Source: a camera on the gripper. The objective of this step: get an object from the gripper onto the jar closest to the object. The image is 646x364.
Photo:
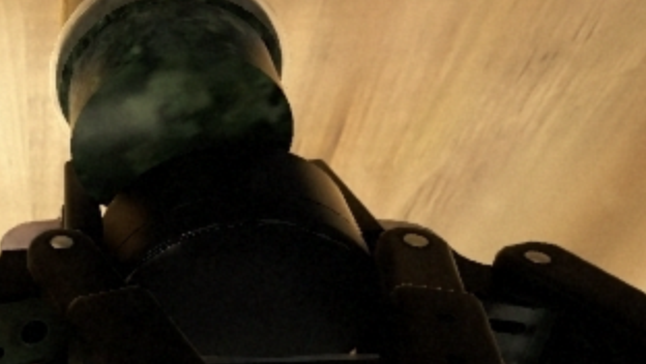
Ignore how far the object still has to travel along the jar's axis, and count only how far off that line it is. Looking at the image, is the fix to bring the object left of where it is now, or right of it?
The fix is to bring it left.
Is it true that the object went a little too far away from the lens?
Yes
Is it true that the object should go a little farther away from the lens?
No
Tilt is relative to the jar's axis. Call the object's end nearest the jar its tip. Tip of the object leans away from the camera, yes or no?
Yes
